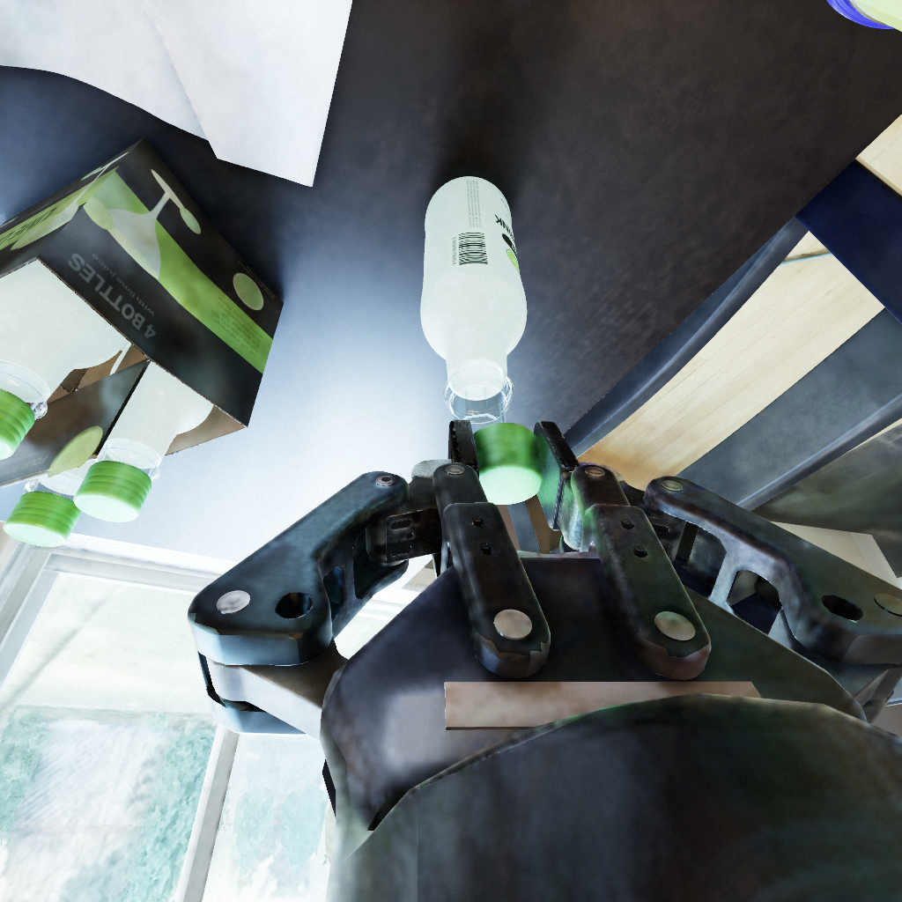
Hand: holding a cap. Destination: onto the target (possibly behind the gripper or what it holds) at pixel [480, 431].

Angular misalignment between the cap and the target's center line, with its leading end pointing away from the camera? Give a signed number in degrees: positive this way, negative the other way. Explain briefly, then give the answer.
If it were straight, the cap would be seen about 52° from end-on
It's seen about 52° from end-on
Its rear end leans 52 - 52 = 0°
=> 0

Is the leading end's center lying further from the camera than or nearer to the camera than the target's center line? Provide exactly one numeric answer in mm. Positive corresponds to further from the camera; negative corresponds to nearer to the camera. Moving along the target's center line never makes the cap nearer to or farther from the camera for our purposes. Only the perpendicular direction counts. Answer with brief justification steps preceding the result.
Leading end at [501, 444], target at [480, 431]
Gap along the axis ≈ 10.2 mm
Pushed straight on, it lands at [499, 423]
Its miss has a component of 6.5 px nearer to the camera
Scale that way ≈ 1.75 px/mm
Offset = 6.5 / 1.75 = 3.7 mm
=> -3.7
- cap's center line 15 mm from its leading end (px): [505, 479]
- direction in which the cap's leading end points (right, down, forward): [-0.02, -0.79, 0.61]
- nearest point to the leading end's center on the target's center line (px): [482, 452]
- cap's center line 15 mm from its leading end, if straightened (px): [505, 480]
